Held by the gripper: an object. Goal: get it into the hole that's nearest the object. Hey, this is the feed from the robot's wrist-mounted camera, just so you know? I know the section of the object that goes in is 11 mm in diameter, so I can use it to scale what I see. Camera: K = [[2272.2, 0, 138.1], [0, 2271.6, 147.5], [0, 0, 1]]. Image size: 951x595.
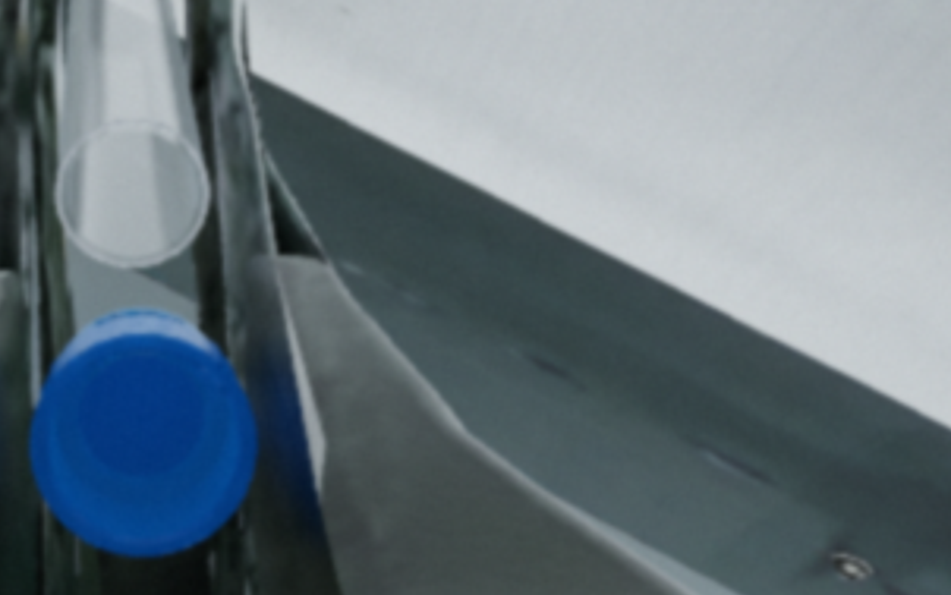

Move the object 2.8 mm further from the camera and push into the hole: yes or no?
No. That move goes the wrong way. Tilt the object's tail end 10° further from the camera, pivoting on its leading end. Shift the object 2.8 mm nearer to the camera. Then slide it straight in.
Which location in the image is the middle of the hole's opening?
(132, 194)
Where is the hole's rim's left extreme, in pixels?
(59, 198)
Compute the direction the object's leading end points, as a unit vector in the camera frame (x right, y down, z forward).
[-0.01, -0.09, 1.00]
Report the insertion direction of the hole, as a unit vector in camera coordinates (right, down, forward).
[-0.02, -0.26, 0.97]
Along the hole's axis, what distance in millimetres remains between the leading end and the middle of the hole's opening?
35.2 mm
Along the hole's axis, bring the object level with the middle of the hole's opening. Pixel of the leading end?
(130, 228)
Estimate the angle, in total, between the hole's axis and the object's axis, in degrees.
10
